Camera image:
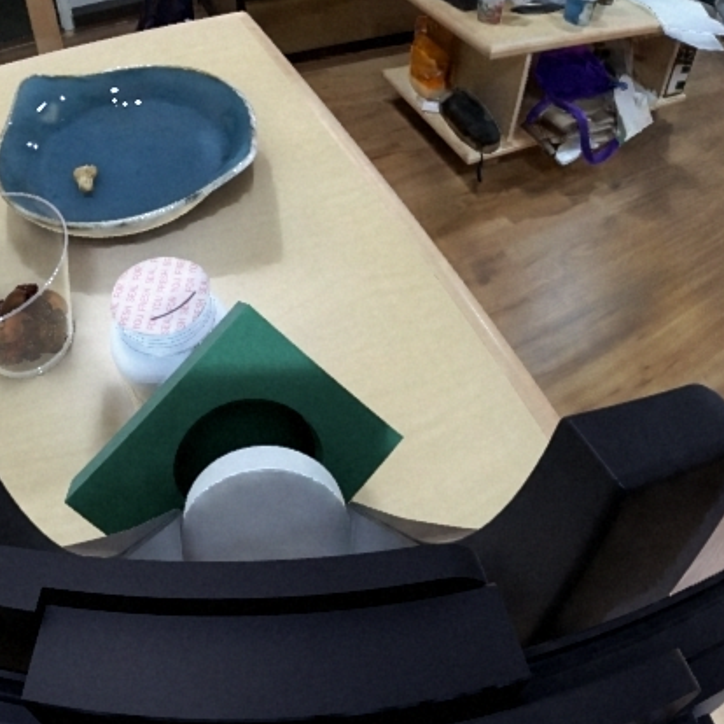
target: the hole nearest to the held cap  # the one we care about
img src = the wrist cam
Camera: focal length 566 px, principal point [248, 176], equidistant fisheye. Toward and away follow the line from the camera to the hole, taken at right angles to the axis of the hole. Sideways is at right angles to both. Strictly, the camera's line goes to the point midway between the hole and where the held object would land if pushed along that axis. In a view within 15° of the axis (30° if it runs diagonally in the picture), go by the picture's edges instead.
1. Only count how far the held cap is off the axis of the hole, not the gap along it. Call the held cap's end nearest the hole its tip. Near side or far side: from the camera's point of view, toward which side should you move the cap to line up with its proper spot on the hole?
Near side
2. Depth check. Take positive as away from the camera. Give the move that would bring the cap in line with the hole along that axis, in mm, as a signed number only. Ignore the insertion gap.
-9
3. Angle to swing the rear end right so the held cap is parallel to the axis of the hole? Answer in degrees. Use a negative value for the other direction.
10
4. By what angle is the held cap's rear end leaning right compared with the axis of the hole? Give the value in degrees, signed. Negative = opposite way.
-10
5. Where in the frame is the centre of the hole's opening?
[250, 470]
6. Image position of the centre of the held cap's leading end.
[264, 516]
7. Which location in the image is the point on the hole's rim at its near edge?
[218, 406]
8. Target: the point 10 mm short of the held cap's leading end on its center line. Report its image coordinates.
[265, 532]
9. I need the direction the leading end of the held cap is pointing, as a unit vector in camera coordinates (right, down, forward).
[0.00, 0.14, 0.99]
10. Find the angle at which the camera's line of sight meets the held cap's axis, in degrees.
27
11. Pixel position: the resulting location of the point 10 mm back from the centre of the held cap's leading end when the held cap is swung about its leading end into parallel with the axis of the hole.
[272, 531]
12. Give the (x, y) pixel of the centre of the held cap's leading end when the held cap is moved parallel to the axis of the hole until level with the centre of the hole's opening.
[254, 497]
